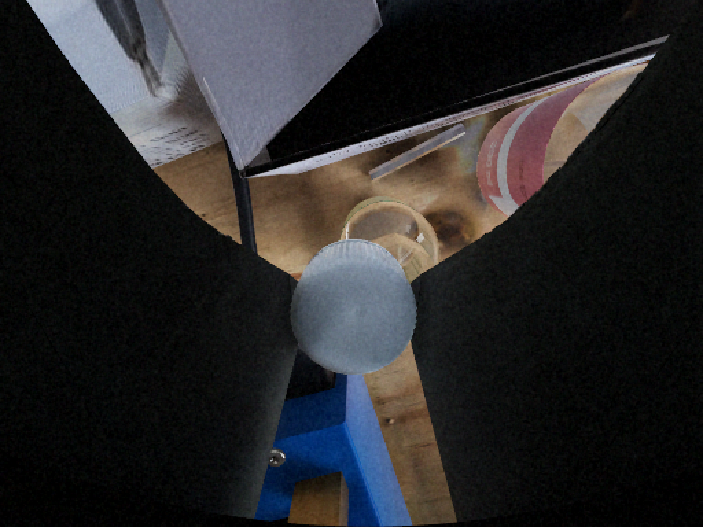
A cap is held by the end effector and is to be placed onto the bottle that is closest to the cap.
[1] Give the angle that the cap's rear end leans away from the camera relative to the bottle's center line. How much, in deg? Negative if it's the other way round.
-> -1
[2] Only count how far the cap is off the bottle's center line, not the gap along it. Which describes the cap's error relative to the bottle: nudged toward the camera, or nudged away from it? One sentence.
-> It's nudged toward the camera.
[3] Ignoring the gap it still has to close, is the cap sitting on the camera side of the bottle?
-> Yes
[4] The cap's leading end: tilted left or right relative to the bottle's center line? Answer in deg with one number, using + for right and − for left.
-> -1
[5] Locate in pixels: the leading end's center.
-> [353, 290]
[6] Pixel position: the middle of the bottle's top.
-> [397, 282]
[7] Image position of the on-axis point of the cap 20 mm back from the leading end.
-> [353, 314]
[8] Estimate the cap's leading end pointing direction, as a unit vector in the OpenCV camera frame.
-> [0.01, -0.22, 0.97]
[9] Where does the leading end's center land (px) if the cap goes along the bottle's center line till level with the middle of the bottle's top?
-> [353, 280]
